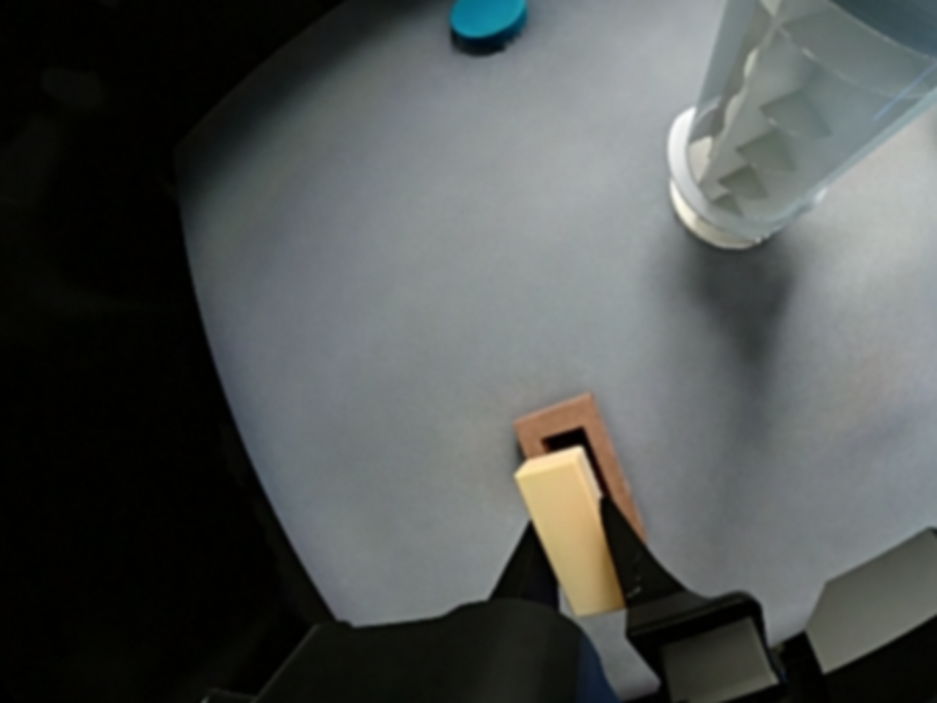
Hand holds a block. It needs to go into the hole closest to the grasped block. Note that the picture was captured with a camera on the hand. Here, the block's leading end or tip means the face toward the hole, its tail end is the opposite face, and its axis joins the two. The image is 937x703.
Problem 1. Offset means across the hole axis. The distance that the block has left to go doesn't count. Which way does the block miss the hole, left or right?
right

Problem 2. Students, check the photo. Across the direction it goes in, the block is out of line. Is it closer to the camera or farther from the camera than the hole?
Closer
